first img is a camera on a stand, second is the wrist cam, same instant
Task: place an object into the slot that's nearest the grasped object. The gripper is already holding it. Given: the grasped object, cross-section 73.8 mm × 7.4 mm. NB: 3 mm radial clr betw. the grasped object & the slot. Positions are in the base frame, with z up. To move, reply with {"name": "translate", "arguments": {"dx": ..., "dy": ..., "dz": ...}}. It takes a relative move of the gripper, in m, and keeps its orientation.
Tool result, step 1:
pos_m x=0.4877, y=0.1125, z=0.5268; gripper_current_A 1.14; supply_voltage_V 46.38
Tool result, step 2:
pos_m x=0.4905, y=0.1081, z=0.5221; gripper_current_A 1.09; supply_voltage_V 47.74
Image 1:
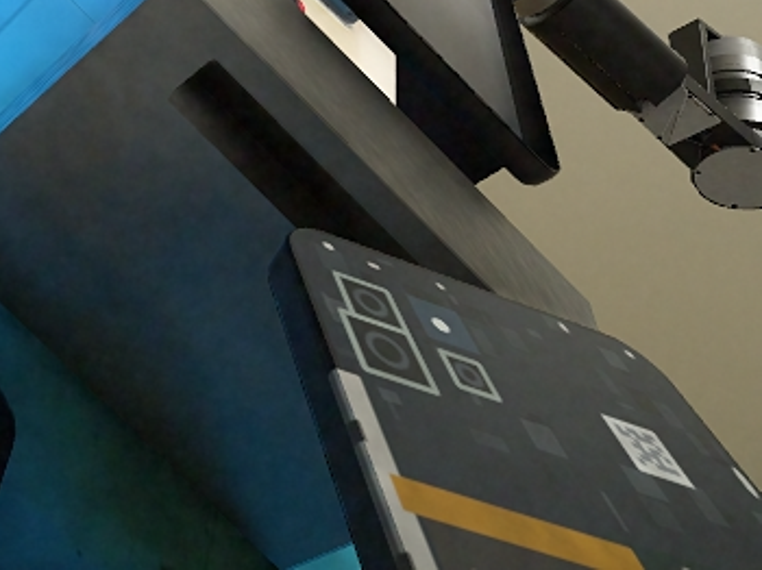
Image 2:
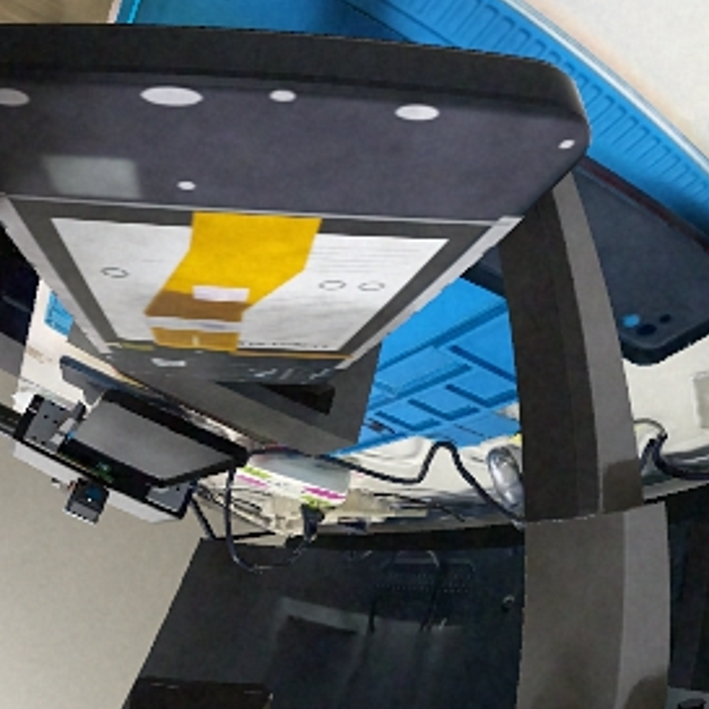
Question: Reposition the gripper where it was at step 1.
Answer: {"name": "translate", "arguments": {"dx": -0.0028, "dy": 0.0044, "dz": 0.0047}}

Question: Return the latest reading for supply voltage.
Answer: 47.74 V
